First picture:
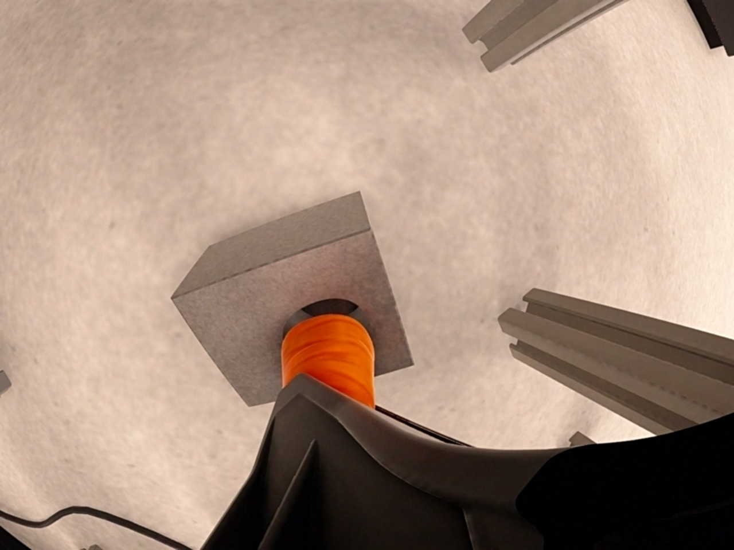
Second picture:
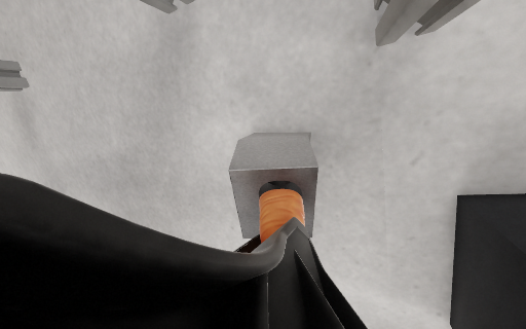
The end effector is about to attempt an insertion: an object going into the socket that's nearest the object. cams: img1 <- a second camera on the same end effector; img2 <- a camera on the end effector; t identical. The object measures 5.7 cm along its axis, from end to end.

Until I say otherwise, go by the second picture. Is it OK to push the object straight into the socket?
Yes. It's lined up and straight, so push it straight in.

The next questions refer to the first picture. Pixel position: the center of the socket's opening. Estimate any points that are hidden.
(327, 336)

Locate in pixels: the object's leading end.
(327, 347)

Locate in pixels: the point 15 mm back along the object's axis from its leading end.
(327, 380)

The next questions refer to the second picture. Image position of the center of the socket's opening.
(279, 197)

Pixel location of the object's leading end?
(280, 203)

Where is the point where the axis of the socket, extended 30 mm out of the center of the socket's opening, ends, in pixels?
(281, 231)

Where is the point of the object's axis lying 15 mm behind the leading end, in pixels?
(281, 220)

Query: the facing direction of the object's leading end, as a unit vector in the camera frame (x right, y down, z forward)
[0.02, -0.57, 0.82]

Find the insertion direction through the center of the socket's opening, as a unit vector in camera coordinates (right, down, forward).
[0.04, -0.55, 0.84]

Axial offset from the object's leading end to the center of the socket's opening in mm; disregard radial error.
6 mm

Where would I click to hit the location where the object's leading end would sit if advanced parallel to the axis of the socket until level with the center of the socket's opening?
(280, 197)

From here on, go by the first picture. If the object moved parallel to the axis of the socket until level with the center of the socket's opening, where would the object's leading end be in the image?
(327, 337)

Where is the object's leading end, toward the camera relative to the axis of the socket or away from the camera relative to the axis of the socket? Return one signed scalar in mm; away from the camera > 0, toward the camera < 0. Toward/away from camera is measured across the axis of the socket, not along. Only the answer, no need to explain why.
0
